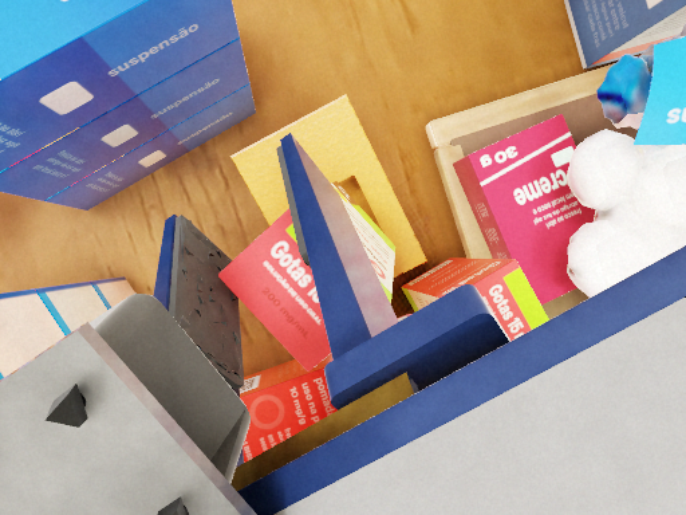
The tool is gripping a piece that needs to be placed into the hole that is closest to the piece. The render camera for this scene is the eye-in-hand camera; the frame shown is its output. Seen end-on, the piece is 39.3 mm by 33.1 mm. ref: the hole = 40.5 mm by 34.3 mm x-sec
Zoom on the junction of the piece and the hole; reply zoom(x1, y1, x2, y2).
zoom(200, 100, 450, 350)
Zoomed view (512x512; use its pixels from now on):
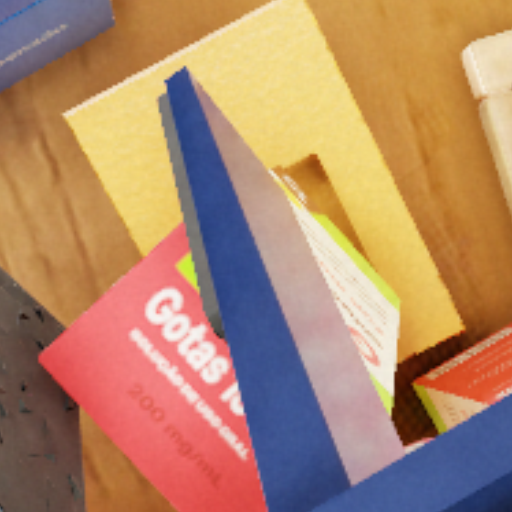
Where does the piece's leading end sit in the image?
[284, 282]
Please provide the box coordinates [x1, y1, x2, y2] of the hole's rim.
[176, 152, 396, 379]
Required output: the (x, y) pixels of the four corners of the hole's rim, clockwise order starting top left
[176, 223], [315, 152], [396, 313], [261, 379]
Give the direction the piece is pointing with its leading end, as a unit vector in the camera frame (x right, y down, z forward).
[0.11, -0.20, 0.97]
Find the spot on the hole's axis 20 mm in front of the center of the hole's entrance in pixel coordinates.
[287, 292]
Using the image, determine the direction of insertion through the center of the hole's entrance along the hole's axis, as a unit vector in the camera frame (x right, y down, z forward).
[0.00, -0.29, 0.96]
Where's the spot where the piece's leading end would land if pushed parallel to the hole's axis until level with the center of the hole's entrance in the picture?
[284, 275]
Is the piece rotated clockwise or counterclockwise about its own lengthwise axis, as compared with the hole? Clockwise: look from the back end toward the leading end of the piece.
Counterclockwise
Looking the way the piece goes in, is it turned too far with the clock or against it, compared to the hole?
Against it
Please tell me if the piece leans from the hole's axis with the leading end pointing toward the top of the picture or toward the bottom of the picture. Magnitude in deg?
Down, 5°
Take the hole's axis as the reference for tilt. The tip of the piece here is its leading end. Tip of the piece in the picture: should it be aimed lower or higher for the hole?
higher
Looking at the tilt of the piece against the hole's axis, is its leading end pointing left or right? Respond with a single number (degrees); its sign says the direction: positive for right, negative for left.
6
